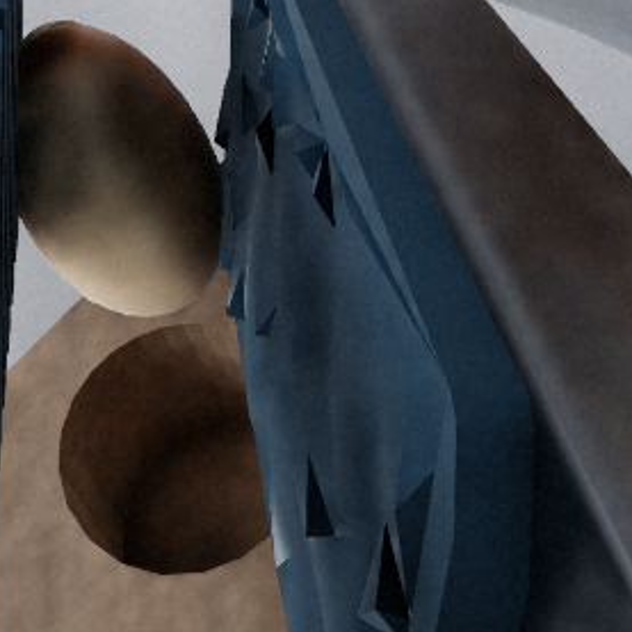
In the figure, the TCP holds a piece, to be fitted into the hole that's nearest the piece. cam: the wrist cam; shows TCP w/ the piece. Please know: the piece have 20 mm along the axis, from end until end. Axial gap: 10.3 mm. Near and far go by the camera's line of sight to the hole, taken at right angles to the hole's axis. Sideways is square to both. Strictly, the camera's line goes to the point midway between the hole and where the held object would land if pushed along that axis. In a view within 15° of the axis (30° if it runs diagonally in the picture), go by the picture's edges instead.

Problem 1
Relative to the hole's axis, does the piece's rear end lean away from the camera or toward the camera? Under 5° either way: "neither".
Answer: Away
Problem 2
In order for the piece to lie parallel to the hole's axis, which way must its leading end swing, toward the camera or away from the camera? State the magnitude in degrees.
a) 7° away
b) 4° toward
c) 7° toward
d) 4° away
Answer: a
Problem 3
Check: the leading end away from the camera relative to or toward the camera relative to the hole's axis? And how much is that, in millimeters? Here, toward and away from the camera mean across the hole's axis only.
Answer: Away, 1.9 mm
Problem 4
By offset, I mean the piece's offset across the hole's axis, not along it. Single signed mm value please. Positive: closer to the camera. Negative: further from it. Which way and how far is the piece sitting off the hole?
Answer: -1.9
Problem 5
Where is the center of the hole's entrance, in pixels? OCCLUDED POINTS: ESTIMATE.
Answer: [178, 439]
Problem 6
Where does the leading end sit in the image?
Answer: [166, 291]
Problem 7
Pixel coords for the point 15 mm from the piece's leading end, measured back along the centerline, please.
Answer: [81, 105]
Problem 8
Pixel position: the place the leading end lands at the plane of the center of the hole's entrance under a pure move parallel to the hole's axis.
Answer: [217, 385]
